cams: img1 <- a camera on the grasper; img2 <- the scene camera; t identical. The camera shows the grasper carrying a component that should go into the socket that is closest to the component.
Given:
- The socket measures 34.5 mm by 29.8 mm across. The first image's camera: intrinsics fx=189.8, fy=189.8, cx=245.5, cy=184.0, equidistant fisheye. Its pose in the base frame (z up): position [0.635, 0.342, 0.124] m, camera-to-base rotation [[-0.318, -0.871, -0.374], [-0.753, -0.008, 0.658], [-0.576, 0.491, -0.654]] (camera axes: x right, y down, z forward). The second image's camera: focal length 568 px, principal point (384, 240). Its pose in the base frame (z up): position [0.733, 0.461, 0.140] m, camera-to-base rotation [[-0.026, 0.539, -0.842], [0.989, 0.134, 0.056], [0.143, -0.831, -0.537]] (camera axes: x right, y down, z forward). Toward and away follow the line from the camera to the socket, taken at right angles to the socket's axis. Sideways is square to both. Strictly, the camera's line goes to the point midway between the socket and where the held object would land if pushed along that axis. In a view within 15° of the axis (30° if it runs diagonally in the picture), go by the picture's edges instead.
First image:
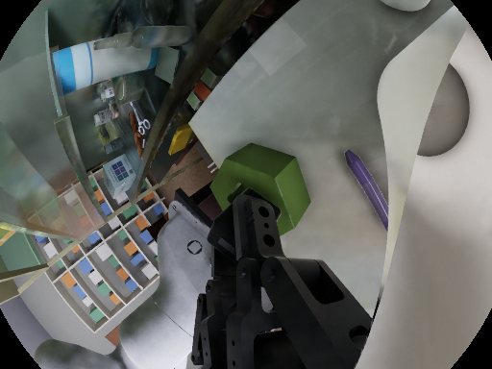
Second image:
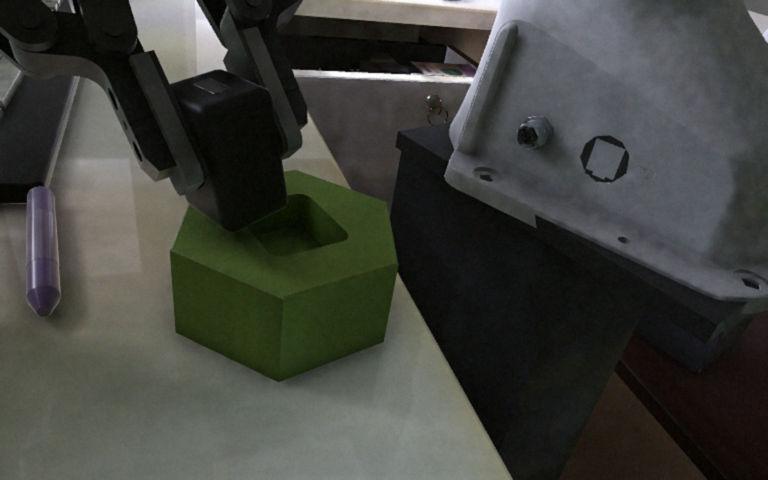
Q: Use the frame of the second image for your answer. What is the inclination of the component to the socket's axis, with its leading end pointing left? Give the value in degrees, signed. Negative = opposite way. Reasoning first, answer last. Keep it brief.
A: Leading end at (238, 206)
30 mm back along its center line: (220, 123)
If it were straight, that would be at (238, 122)
The difference has a component of 18.3 px left
At about 3.41 px/mm, that's 18.3 / 3.41 = 5.4 mm
Its back end leans asin(5.4 / 30) = 10° that way, so its leading end points right
=> -10
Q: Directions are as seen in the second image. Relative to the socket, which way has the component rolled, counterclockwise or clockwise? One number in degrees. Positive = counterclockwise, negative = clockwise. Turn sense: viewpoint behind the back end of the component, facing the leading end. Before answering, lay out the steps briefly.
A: Across its leading end, its midline runs from (208, 221) to (266, 193)
Matched to the socket, that would run from (205, 218) to (269, 195)
So it's rolled about 10° counterclockwise
=> 10
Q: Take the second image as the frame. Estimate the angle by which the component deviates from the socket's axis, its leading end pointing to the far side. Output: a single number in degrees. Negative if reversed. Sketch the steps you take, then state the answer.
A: Leading end at (238, 206)
30 mm back along its center line: (220, 123)
If it were straight, that would be at (238, 122)
The difference has a component of 1.5 px to the near side
At about 1.29 px/mm, that's 1.5 / 1.29 = 1.2 mm
Its back end leans asin(1.2 / 30) = 2° that way, so its leading end points to the far side
=> 2
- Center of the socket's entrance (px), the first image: (247, 206)
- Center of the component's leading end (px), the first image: (259, 208)
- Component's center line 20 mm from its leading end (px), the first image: (246, 224)
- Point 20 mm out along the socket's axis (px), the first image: (231, 221)
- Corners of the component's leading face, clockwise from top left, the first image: (249, 185), (283, 209), (268, 228), (238, 206)
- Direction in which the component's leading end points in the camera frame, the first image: [0.46, -0.42, 0.78]
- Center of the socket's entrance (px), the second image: (290, 222)
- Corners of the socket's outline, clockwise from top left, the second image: (229, 206), (305, 192), (353, 238), (273, 258)
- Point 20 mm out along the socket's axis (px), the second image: (294, 170)
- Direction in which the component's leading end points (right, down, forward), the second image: [0.03, 0.80, 0.60]
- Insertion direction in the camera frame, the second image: [-0.14, 0.83, 0.54]
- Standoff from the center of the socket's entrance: 5.7 mm
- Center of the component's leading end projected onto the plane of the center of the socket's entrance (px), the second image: (238, 221)
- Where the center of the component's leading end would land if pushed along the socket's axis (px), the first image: (263, 203)
